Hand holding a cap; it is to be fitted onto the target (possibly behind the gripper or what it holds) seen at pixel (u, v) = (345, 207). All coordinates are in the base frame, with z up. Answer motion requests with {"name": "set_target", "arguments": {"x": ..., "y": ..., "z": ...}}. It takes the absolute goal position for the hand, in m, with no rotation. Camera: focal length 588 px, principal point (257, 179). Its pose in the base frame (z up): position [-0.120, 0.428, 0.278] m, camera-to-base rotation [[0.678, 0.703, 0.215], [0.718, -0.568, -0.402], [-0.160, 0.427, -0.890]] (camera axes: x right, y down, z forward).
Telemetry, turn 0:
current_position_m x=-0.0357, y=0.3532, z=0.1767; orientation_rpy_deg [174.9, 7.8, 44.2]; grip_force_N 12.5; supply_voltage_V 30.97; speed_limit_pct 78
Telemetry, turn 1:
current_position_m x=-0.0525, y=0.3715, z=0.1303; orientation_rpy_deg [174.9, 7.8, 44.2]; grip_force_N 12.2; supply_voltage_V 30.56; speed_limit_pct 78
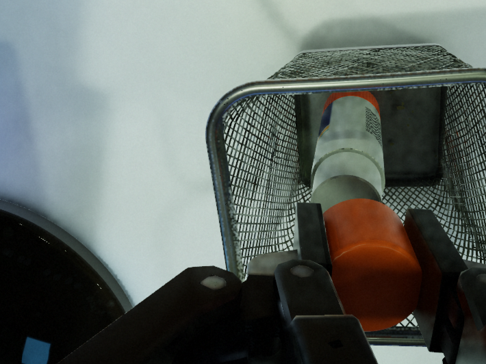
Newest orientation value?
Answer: [174.9, 7.8, 44.2]
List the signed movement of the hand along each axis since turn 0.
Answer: x=-0.0168, y=0.0183, z=-0.0464
